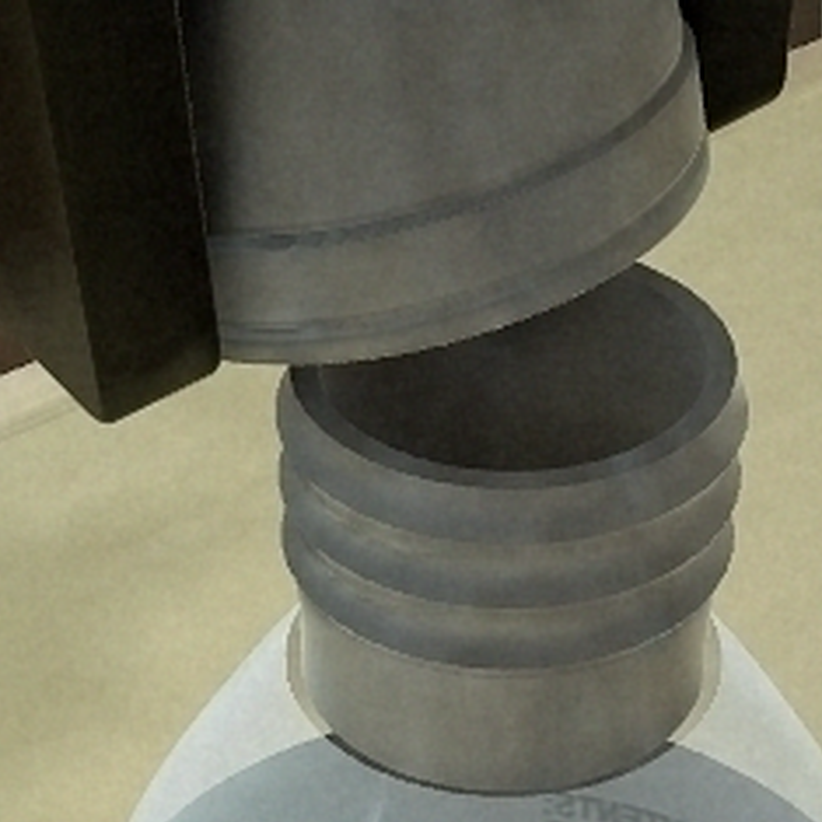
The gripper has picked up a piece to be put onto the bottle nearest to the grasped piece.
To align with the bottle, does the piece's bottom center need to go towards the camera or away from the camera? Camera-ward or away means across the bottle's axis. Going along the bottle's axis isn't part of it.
Towards

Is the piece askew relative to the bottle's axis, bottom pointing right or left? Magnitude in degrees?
Right, 12°

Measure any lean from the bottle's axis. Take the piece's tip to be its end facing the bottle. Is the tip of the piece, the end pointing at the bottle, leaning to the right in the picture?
Yes

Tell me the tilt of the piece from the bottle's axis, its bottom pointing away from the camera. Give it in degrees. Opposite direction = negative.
-6

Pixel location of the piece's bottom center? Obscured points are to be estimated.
(407, 218)

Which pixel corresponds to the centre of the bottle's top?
(511, 357)

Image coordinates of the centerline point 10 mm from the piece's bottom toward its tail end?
(368, 36)

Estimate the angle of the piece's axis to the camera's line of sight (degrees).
67°

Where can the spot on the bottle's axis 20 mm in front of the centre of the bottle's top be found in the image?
(523, 8)

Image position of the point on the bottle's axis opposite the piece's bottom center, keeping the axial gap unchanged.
(515, 232)

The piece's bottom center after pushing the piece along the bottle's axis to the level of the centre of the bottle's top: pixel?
(407, 343)
